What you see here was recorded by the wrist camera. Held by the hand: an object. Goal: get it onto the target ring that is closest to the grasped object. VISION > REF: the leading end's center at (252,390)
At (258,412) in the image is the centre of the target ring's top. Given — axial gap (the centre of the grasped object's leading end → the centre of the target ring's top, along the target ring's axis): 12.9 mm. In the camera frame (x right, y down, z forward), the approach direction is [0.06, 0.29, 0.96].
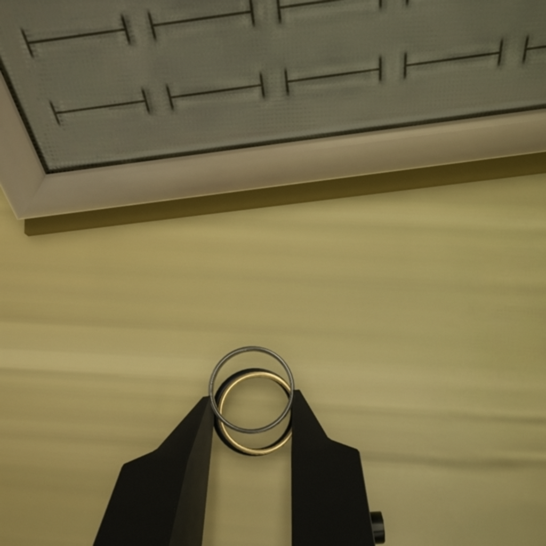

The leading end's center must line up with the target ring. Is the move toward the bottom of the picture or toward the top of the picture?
down
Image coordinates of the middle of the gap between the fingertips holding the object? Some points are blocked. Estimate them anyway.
(252,394)
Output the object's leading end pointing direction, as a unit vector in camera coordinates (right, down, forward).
[0.07, 0.31, 0.95]
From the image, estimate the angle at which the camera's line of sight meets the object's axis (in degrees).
9.2 degrees
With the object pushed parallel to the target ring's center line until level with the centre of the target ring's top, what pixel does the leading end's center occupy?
(256,395)
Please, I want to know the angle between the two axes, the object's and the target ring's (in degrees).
1.3 degrees
